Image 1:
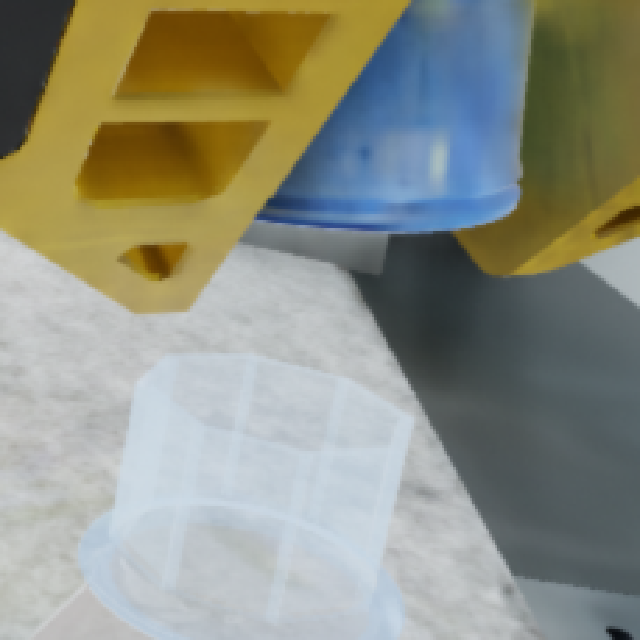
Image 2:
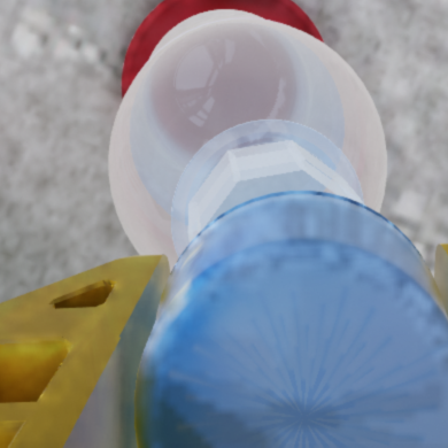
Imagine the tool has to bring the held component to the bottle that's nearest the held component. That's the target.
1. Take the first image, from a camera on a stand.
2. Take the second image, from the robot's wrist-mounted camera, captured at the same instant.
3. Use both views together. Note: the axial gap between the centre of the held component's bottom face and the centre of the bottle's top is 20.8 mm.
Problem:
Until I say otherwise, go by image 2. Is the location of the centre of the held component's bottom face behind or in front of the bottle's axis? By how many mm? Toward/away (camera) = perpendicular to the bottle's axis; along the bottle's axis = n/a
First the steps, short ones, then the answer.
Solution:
Image 2: leading end at (300, 329), bottle at (281, 254)
Image 1: leading end at (330, 189), bottle at (277, 400)
Let g be the gap along the axis, d the offset away from image 2's camera, and s the offset to the right in image 2
s ≈ -0.7 mm
In image 2 it looks 8.5 mm out along the axis: 0.33 g + 0.94 d + 0.01 s = 8.5
In image 1 it looks 19.2 mm out along the axis: 0.95 g - 0.21 d + 0.23 s = 19.2
Solving: g = 20.8 mm, d = 1.8 mm
Answer: 1.8 mm behind
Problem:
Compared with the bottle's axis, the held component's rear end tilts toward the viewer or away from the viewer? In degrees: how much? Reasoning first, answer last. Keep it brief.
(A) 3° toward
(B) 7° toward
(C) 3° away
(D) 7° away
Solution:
Leading end at (300, 329)
10 mm back along its center line: (302, 370)
If it were straight, that would be at (314, 371)
The difference has a component of 4.9 px toward the viewer
At about 9.71 px/mm, that's 4.9 / 9.71 = 0.5 mm
Its rear end leans asin(0.5 / 10) = 3° that way, so its leading end points away from the viewer
Answer: A
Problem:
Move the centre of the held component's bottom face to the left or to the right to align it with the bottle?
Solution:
Right
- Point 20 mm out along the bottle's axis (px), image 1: (319, 193)
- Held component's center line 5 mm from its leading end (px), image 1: (335, 134)
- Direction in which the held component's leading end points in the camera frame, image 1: [-0.05, 0.97, 0.25]
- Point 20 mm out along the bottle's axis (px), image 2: (300, 310)
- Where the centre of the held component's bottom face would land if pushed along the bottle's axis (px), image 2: (280, 267)
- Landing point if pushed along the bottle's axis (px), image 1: (285, 408)
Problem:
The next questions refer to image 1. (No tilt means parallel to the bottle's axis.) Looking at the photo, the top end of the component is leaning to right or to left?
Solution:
left
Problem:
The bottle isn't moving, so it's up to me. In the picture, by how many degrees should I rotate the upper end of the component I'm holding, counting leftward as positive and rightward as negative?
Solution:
-6°
